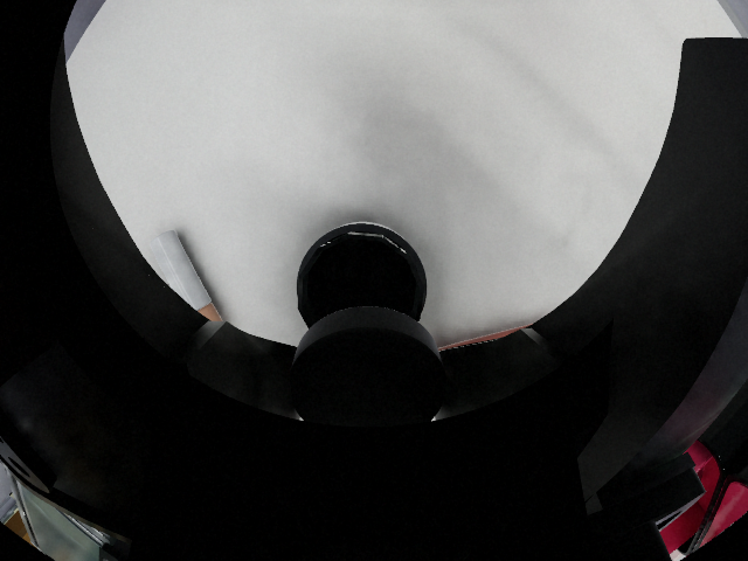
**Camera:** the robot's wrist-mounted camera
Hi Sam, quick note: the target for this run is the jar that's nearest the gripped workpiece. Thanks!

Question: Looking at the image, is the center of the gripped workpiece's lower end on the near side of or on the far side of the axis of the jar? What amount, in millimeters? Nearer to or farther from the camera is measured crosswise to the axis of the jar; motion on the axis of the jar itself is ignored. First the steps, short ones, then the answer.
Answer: Leading end at (367, 369), jar at (359, 298)
Gap along the axis ≈ 5.7 mm
Pushed straight on, it lands at (367, 362)
Its miss has a component of 62.4 px to the far side
Scale that way ≈ 2.82 px/mm
Offset = 62.4 / 2.82 = 22.1 mm
So: 22.1 mm to the far side
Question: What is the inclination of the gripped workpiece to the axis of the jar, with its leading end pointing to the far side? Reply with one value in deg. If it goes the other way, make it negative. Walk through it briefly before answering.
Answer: Leading end at (367, 369)
10 mm back along its center line: (367, 390)
If it were straight, that would be at (366, 385)
The difference has a component of 5.3 px to the far side
At about 2.83 px/mm, that's 5.3 / 2.83 = 1.9 mm
Its back end leans asin(1.9 / 10) = 11° that way, so its leading end points to the near side
So: -11
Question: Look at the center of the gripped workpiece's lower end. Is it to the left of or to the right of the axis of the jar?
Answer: right
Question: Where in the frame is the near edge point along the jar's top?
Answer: (365, 234)
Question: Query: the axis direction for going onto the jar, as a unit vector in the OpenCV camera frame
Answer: [0.00, -0.21, 0.98]
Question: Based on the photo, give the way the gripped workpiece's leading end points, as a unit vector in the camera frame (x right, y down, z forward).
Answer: [-0.02, -0.40, 0.92]
